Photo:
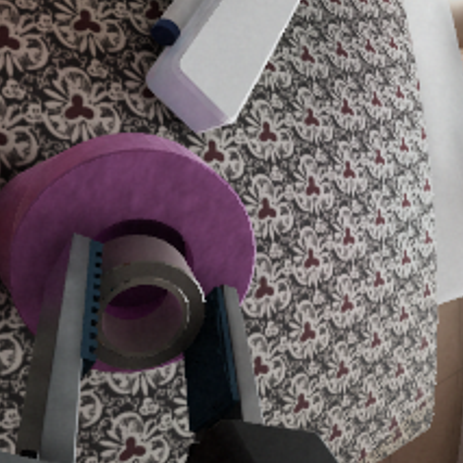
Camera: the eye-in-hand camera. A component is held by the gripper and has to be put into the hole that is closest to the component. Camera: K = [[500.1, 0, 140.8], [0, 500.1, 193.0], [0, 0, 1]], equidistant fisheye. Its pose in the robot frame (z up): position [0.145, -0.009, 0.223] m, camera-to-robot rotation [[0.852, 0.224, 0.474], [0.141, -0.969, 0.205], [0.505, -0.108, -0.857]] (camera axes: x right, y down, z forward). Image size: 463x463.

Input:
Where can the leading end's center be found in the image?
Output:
[132, 288]

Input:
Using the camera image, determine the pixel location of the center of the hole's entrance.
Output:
[136, 274]

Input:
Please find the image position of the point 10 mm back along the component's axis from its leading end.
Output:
[137, 304]

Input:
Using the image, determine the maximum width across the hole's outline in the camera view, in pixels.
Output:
119

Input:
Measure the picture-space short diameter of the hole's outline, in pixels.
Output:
103

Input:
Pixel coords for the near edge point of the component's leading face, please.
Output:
[114, 237]

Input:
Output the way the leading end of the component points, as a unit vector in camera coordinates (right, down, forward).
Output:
[-0.18, -0.32, 0.93]

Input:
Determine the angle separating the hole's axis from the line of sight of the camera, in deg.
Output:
29

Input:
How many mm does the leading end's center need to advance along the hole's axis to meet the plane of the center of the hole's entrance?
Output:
4.6 mm

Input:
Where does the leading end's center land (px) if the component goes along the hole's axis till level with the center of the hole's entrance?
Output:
[130, 282]

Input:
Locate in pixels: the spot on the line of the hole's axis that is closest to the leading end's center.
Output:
[138, 280]

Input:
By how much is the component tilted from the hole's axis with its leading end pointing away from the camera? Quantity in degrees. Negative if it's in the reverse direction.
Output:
0

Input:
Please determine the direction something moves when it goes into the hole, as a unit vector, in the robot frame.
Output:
[0.22, 0.47, -0.85]

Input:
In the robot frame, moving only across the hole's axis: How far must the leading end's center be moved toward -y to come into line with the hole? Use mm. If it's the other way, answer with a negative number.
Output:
-3.1

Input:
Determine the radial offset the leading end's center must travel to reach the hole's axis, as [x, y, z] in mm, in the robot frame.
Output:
[0.9, 3.1, 1.9]

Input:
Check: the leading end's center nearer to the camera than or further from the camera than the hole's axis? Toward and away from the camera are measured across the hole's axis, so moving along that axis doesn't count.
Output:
Further
